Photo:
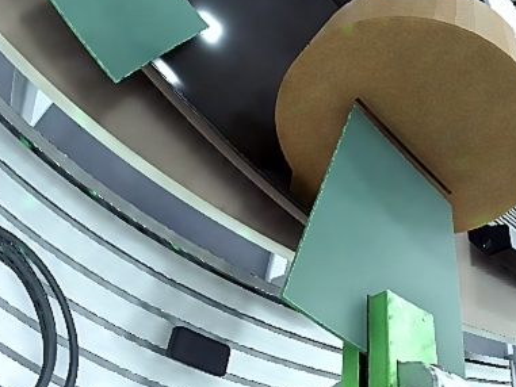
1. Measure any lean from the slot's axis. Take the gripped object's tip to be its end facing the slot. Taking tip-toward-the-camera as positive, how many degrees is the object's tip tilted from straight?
-11 degrees
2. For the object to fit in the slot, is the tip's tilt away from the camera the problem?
Yes
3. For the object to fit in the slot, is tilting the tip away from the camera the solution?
No
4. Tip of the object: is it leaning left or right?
Left.
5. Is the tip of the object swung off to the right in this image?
No.
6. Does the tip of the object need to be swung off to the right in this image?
Yes.
